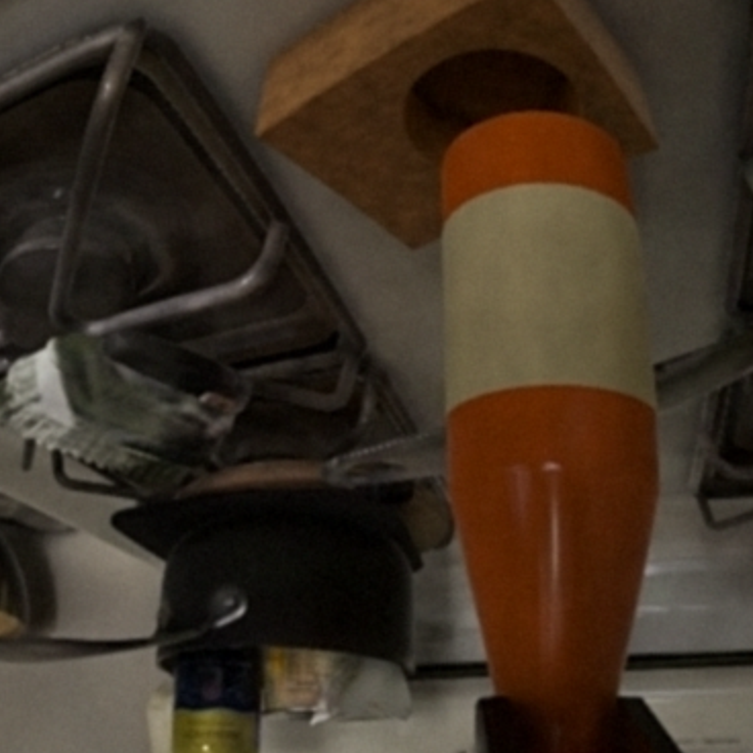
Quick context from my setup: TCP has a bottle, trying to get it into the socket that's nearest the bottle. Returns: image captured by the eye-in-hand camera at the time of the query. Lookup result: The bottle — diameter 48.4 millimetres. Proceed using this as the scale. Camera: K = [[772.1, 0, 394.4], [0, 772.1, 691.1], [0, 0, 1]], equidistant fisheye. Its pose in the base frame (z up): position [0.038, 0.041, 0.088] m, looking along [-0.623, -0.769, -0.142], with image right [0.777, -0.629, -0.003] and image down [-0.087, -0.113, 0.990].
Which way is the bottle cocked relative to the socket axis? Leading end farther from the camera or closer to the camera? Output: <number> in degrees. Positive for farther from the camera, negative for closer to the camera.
-10
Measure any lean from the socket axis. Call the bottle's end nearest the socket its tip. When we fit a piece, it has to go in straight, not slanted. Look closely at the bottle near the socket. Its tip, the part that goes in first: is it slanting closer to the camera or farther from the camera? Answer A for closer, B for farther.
A
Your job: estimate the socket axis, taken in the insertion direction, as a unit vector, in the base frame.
[0.00, 0.00, -1.00]
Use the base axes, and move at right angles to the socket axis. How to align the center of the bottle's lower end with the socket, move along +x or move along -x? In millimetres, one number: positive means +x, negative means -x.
-8.3
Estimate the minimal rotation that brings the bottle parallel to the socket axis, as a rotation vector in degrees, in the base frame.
[-8, 6, 0]
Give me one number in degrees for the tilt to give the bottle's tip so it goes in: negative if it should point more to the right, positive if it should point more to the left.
+2°
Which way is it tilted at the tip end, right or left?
right
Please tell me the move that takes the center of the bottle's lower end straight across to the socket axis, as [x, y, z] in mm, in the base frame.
[-8.3, 3.9, 0.0]
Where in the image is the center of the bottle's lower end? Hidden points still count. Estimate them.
[533, 161]
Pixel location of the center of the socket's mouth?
[493, 117]
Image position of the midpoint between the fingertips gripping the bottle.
[556, 737]
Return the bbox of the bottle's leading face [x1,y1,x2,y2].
[445, 107, 621, 208]
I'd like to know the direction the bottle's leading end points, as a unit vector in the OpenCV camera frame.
[0.00, -1.00, -0.03]
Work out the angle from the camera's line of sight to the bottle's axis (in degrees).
52 deg
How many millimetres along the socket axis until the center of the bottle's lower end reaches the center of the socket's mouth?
21.2 mm
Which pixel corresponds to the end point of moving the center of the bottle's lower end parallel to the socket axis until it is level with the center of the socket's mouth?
[526, 114]
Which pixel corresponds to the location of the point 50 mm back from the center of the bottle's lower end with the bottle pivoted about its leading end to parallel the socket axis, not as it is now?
[552, 306]
